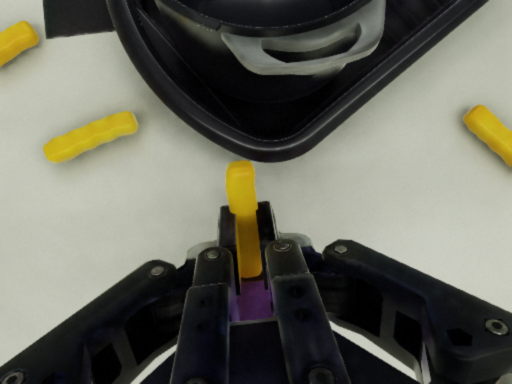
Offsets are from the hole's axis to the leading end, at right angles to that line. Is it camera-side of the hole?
Yes.

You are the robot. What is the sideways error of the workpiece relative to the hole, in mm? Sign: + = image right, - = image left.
-1.6 mm

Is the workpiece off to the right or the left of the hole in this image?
The left
